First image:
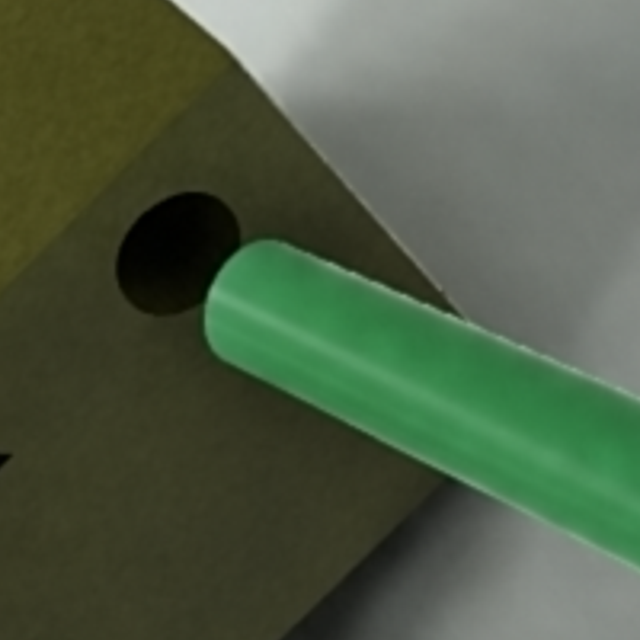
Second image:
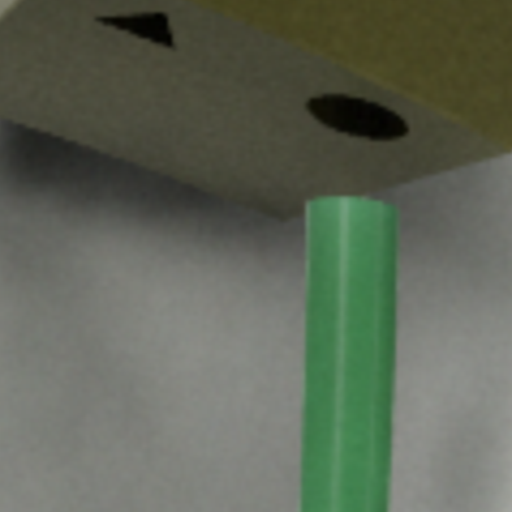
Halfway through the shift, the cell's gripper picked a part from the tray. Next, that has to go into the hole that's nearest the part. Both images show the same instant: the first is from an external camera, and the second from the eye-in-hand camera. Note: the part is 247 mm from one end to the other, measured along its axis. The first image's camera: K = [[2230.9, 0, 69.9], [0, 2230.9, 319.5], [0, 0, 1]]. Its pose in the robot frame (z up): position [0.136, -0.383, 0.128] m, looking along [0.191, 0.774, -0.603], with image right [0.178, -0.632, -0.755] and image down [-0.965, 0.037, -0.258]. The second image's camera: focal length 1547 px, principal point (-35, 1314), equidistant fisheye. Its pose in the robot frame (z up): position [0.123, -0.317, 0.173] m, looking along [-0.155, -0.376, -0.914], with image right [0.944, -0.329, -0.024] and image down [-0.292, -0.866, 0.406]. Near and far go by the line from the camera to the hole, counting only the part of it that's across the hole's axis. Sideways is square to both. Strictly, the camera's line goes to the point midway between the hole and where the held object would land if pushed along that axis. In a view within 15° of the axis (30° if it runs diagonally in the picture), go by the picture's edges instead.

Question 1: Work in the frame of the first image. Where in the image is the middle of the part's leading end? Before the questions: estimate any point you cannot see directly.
(255, 302)
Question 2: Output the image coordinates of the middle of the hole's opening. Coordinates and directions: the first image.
(179, 254)
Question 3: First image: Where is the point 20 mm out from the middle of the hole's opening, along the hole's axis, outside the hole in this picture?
(340, 421)
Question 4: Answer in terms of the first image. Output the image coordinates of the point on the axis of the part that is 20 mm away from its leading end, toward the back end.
(498, 418)
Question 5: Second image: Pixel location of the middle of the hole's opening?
(357, 117)
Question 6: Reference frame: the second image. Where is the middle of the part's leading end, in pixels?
(353, 207)
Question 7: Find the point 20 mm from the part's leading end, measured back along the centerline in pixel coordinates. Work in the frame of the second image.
(346, 419)
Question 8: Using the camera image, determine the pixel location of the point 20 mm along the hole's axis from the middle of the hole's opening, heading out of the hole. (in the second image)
(304, 308)
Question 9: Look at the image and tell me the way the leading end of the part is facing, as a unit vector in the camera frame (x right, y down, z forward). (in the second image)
[0.01, -0.87, -0.49]
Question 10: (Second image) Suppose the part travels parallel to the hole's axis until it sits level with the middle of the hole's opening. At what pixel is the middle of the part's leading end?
(376, 121)
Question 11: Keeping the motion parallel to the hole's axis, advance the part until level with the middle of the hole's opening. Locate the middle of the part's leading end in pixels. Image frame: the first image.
(184, 230)
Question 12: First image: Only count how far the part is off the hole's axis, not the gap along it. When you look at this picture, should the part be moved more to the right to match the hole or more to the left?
left
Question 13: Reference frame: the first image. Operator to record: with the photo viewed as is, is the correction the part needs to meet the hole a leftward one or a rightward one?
Leftward
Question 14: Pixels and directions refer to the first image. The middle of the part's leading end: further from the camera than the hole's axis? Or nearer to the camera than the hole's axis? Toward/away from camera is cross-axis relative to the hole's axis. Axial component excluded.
nearer
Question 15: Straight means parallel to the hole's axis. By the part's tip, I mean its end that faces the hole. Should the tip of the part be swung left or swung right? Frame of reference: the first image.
It should be swung right.
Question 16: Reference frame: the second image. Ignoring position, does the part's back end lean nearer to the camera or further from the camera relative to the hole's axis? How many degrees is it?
further, 7.1°
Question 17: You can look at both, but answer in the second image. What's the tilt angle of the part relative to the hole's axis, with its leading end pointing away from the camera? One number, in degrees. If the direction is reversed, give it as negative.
-7.1
